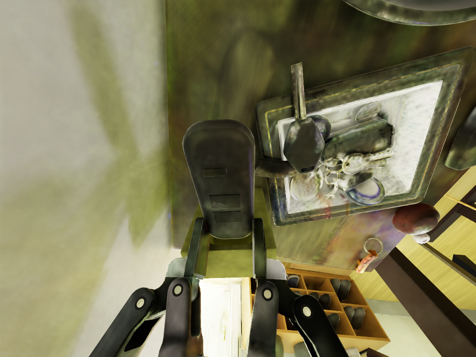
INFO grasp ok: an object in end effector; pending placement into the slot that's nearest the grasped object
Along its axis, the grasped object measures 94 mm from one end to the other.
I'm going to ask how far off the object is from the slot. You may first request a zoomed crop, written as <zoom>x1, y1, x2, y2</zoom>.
<zoom>110, 90, 320, 300</zoom>
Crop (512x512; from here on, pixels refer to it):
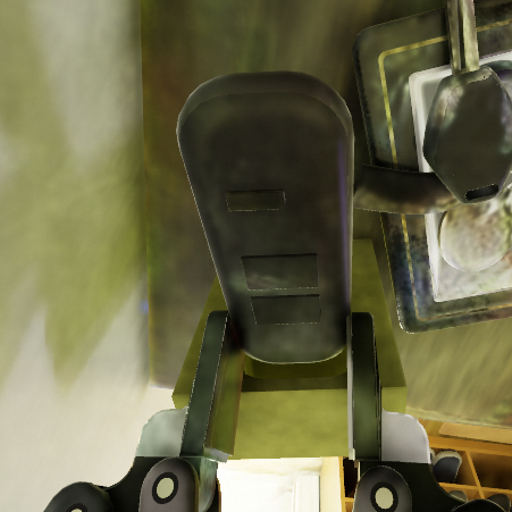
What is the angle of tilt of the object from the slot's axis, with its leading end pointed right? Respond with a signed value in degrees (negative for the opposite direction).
1
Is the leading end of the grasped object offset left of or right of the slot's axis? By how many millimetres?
0.3 mm left
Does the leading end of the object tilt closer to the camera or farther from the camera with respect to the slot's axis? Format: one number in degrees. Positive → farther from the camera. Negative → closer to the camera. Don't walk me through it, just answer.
11
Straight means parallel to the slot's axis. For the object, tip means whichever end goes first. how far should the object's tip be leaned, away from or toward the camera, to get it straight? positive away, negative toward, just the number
-11°
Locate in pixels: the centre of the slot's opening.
x=298, y=359
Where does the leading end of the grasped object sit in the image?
x=296, y=352
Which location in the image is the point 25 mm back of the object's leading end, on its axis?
x=289, y=306
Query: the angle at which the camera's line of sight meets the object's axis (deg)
32
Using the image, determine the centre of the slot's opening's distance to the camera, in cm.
14.3 cm
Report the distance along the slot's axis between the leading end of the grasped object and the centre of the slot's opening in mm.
3.5 mm
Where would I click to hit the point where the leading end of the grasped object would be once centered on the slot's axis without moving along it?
x=297, y=352
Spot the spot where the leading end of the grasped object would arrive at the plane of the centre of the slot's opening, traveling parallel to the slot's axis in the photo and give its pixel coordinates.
x=297, y=359
